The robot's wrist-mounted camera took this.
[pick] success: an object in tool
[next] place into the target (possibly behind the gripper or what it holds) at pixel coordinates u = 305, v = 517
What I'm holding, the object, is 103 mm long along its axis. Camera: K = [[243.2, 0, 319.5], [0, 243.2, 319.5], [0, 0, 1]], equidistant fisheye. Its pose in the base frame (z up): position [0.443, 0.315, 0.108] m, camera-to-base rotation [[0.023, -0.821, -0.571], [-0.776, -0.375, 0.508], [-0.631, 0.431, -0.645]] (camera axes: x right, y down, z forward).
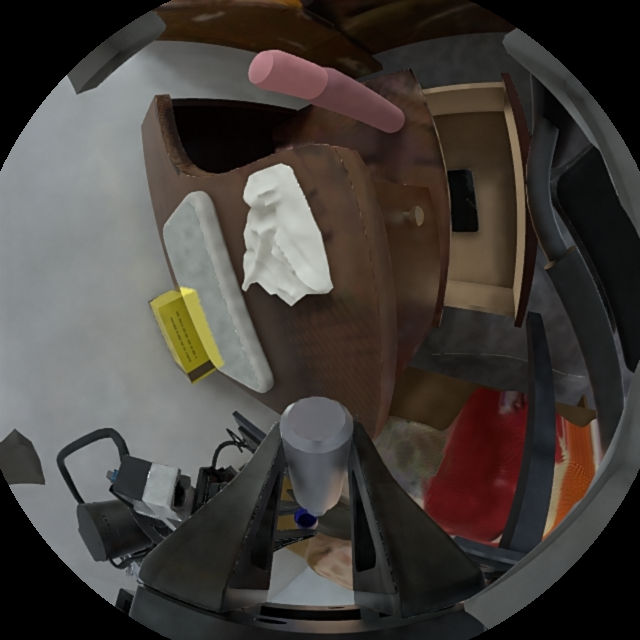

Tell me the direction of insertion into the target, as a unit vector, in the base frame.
[-1.00, -0.05, 0.04]
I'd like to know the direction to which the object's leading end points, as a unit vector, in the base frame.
[-0.99, -0.09, 0.08]
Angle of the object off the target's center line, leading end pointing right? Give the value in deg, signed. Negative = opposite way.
0
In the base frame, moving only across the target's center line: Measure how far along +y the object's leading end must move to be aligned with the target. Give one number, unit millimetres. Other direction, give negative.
5
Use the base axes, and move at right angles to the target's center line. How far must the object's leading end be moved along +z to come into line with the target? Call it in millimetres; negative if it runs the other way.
7
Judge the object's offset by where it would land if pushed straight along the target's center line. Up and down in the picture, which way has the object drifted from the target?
Up
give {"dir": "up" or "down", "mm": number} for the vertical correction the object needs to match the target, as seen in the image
{"dir": "down", "mm": 2}
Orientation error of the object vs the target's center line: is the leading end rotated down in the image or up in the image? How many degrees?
down, 3°
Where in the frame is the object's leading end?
[316, 507]
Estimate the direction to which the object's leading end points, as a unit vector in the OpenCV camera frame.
[0.00, 0.88, 0.47]
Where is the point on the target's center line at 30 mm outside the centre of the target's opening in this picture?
[304, 508]
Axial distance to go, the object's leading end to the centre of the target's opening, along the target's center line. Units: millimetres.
Hard to tell when looking along the axis: probably 16 to 38 mm. A look from the side would settle it.
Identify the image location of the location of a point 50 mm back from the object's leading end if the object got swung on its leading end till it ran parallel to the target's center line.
[317, 484]
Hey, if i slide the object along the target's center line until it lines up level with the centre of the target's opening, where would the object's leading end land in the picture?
[316, 515]
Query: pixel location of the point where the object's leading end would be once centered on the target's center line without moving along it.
[304, 509]
